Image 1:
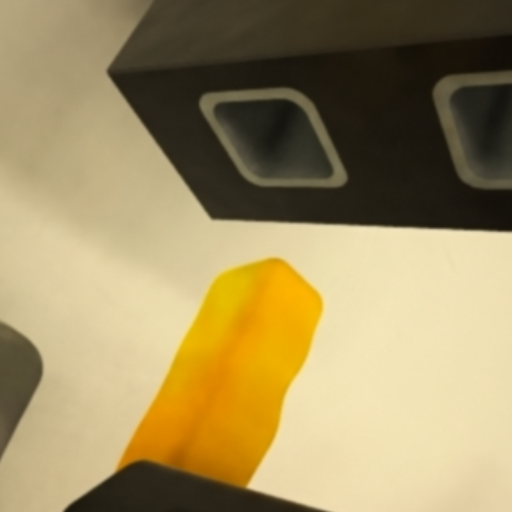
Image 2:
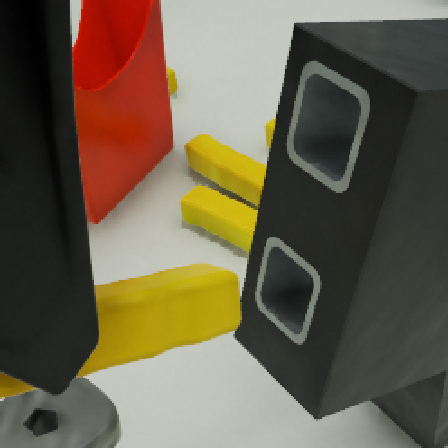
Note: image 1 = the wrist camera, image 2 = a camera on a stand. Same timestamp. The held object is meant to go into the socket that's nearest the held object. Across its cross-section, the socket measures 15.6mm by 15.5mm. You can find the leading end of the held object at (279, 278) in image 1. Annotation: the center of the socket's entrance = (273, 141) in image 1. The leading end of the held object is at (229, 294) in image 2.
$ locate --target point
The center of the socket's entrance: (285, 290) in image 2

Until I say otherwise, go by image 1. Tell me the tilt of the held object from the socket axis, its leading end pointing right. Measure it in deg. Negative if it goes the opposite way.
0.4
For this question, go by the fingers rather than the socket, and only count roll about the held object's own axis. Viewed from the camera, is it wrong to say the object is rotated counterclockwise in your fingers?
No
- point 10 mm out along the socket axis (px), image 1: (246, 193)
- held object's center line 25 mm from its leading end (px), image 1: (200, 443)
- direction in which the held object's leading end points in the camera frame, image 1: [0.38, -0.83, 0.41]
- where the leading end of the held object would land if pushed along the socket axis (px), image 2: (308, 274)
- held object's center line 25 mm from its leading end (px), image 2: (112, 323)
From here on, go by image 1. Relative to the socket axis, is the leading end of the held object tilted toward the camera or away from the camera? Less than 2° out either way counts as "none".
none
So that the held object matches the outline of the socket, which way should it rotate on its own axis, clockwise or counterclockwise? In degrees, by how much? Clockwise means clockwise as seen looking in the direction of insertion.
clockwise, 20.7°
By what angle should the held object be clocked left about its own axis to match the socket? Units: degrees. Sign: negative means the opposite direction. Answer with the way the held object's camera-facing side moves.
-20.7
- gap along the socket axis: 20 mm
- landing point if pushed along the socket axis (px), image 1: (330, 167)
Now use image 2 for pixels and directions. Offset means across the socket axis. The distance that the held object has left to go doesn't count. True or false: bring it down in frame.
True
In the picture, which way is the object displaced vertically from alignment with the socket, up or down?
Up
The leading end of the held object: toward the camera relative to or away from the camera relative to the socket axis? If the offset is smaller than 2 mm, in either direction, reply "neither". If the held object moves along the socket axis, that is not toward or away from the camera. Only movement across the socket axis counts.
toward
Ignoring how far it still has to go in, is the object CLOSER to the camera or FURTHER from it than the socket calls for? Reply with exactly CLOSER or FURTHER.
CLOSER
